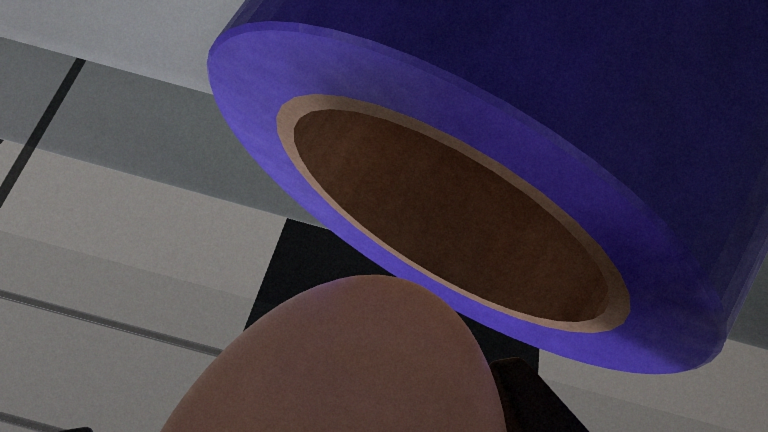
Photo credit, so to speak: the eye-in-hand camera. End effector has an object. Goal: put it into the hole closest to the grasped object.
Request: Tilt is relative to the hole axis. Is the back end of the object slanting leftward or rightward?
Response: It slants rightward.
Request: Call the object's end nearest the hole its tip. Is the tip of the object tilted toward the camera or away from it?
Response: away
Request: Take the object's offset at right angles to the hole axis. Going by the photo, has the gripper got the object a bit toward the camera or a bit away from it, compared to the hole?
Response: A bit away from the camera, 0.6 mm.
